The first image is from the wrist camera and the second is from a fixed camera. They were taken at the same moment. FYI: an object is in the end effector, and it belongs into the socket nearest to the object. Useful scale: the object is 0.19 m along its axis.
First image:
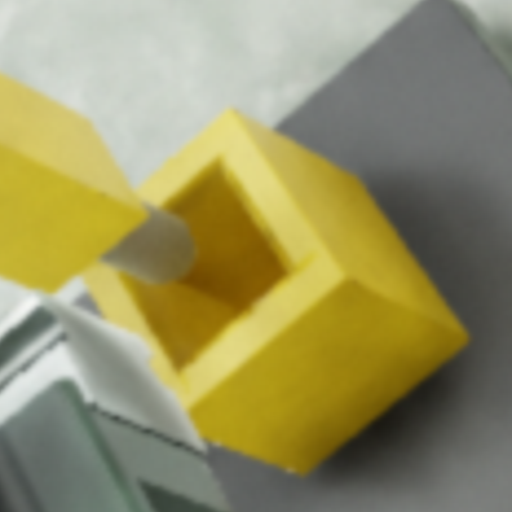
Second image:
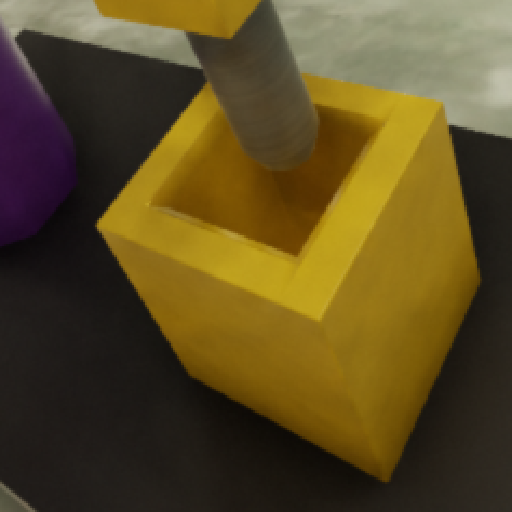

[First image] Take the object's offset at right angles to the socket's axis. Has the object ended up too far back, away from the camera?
Yes

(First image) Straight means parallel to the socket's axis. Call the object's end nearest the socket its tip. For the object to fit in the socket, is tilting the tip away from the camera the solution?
No

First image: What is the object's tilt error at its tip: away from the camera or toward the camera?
The tip is off by 2° away from the camera.
